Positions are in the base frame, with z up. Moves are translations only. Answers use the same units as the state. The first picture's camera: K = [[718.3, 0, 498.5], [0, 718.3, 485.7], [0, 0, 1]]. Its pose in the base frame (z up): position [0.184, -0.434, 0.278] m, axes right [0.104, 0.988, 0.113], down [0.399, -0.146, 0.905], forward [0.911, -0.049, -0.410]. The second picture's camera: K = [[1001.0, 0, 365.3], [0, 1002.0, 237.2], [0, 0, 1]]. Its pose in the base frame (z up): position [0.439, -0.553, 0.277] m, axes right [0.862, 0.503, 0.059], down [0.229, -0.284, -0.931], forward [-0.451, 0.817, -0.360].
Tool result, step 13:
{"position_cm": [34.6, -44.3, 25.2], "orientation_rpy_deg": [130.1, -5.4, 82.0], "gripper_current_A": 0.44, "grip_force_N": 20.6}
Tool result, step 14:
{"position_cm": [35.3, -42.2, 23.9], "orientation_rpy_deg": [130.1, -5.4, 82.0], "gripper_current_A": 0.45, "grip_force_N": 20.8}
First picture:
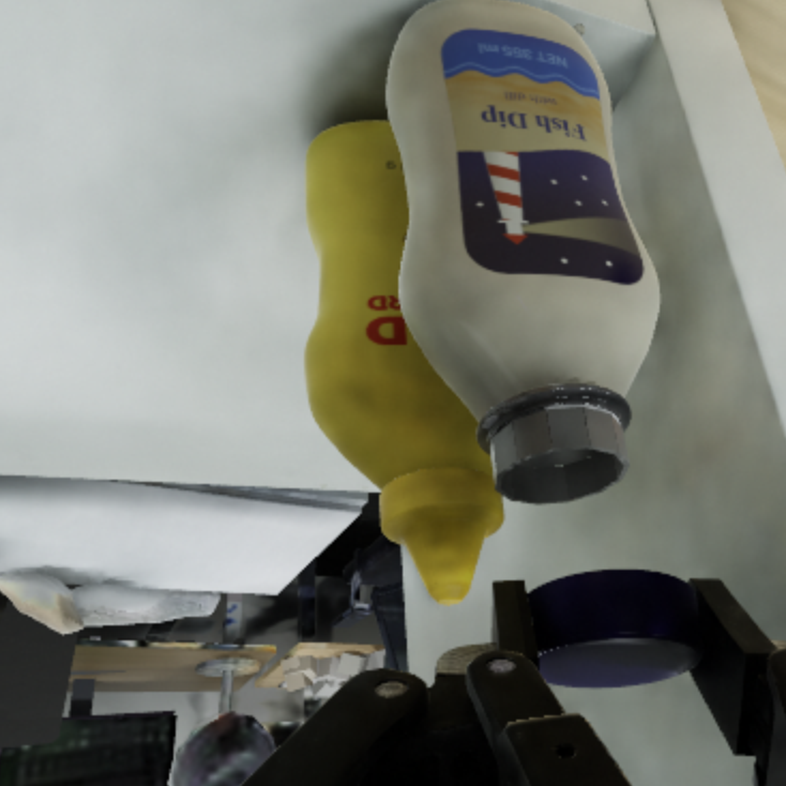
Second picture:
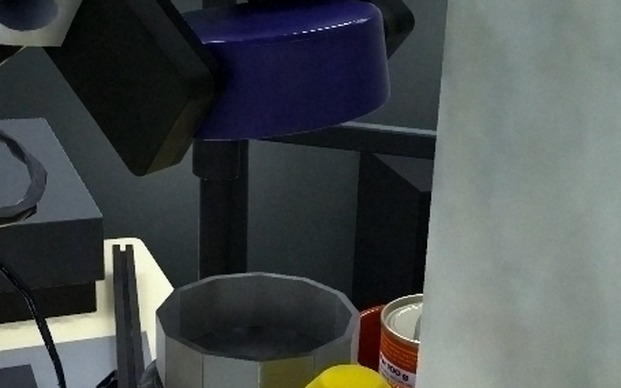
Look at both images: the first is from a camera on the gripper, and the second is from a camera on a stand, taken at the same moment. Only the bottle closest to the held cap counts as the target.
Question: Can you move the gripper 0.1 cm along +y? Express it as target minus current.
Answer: [0.0, 0.1, 0.0]
